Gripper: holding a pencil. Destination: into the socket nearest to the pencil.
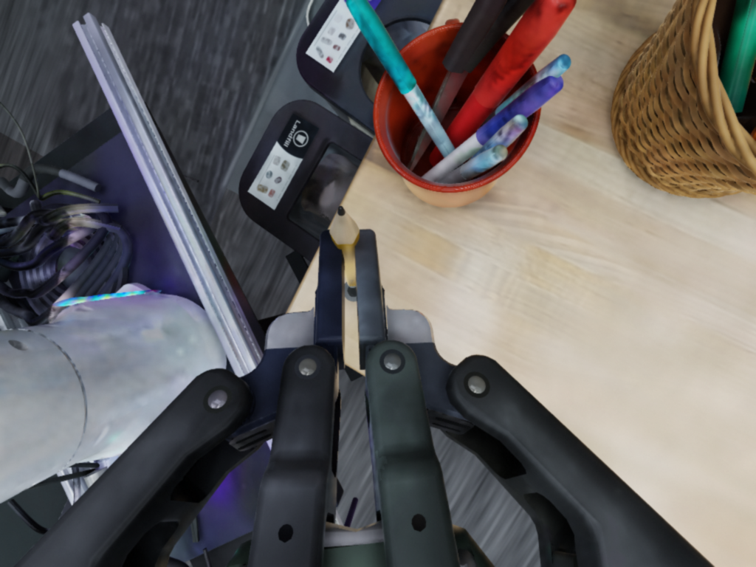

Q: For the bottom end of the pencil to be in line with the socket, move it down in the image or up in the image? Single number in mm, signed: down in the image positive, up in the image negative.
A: 6.0

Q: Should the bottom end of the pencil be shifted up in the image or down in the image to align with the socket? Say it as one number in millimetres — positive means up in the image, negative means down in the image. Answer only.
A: -6.0

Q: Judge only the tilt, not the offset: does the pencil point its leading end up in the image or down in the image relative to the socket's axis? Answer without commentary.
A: Down

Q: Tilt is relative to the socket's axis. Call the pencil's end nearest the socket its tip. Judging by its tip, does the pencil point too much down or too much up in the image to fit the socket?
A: down

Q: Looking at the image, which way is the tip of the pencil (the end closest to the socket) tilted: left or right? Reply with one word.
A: left

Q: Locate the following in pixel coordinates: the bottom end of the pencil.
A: [352, 282]

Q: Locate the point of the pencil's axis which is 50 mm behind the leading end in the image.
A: [351, 274]

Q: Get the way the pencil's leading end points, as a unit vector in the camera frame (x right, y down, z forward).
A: [-0.06, 0.09, 0.99]

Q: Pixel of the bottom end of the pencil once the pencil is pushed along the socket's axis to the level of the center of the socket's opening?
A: [355, 282]

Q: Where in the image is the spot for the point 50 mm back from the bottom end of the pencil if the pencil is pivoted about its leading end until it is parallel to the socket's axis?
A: [331, 286]

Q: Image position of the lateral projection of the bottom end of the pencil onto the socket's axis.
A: [351, 291]

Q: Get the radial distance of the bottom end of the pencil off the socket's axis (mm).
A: 6.1 mm
